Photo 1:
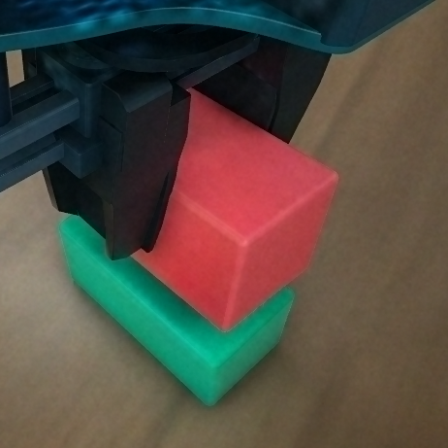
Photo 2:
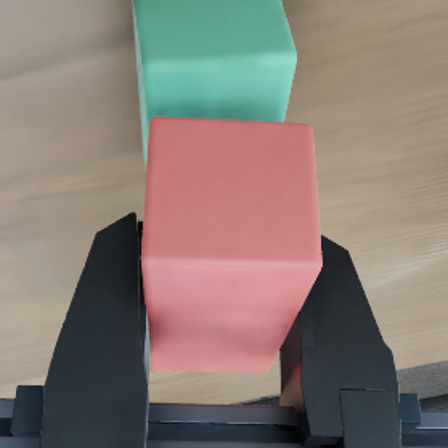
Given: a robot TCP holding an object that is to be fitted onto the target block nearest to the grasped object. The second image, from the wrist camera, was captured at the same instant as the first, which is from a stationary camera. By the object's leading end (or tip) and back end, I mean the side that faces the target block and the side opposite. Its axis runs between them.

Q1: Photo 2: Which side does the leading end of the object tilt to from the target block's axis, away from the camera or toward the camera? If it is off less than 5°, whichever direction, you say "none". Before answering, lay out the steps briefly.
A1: Leading end at (219, 205)
20 mm back along its center line: (219, 288)
If it were straight, that would be at (234, 284)
The difference has a component of 1.7 px away from the camera
At about 2.15 px/mm, that's 1.7 / 2.15 = 0.8 mm
Its back end leans asin(0.8 / 20) = 2° that way, so its leading end points toward the camera
So: none
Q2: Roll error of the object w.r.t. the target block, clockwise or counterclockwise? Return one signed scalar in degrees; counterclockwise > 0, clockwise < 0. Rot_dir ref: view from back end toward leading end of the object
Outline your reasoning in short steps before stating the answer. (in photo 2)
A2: Across its leading end, its midline runs from (153, 202) to (285, 208)
Matched to the target block, that would run from (153, 203) to (285, 207)
So it's rolled about 1° clockwise
So: -1
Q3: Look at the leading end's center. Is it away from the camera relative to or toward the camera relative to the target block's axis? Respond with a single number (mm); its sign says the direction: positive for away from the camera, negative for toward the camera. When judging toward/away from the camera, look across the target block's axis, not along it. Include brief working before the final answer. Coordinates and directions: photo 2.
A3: Photo 2: leading end at (219, 205), target block at (215, 163)
Photo 1: leading end at (173, 229), target block at (169, 255)
Let g be the gap along the axis, d the offset away from photo 2's camera, and s the offset to the right in photo 2
s ≈ -0.7 mm
In photo 2 it looks 9.1 mm out along the axis: 0.79 g + 0.61 d = 9.1
In photo 1 it looks 0.9 mm across the axis (right is positive): -0.81 d - 0.59 s = 0.9
Solving: g = 12.0 mm, d = -0.6 mm
So: -0.6
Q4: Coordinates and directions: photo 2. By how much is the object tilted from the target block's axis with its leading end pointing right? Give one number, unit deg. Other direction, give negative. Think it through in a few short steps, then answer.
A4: Leading end at (219, 205)
20 mm back along its center line: (219, 288)
If it were straight, that would be at (234, 284)
The difference has a component of 15.5 px left
At about 4.82 px/mm, that's 15.5 / 4.82 = 3.2 mm
Its back end leans asin(3.2 / 20) = 9° that way, so its leading end points right
So: 9
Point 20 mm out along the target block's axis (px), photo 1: (169, 210)
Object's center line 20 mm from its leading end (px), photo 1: (178, 167)
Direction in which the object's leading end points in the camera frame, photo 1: [0.03, 0.64, 0.77]
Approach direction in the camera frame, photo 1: [0.10, 0.51, 0.85]
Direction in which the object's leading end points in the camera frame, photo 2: [0.00, -0.91, 0.41]
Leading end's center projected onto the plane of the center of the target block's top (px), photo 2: (211, 162)
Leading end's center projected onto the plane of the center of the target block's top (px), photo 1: (173, 255)
